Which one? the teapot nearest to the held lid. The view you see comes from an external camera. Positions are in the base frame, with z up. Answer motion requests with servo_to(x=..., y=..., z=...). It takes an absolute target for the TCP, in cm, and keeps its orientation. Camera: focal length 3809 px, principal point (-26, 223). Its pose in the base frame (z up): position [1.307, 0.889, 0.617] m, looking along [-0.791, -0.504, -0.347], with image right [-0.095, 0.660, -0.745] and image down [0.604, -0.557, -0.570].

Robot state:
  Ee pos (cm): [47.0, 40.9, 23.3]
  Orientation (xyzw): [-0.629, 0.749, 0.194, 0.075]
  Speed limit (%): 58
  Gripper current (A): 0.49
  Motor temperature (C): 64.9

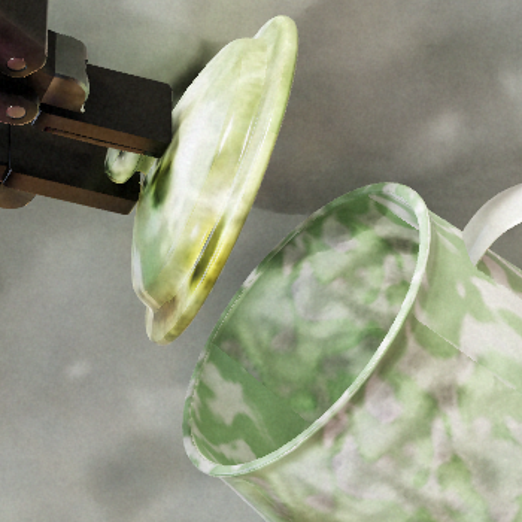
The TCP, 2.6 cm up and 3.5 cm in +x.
servo_to(x=50.5, y=40.9, z=25.9)

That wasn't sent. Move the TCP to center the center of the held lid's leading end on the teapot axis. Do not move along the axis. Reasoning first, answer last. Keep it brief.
Now at [47.0, 40.9, 23.3]
Move by [2.5, -0.6, 0.0]
x: 47.0 + 2.5 = 49.5
y: 40.9 - 0.6 = 40.3
z: 23.3 + 0.0 = 23.3
=> servo_to(x=49.5, y=40.3, z=23.3)
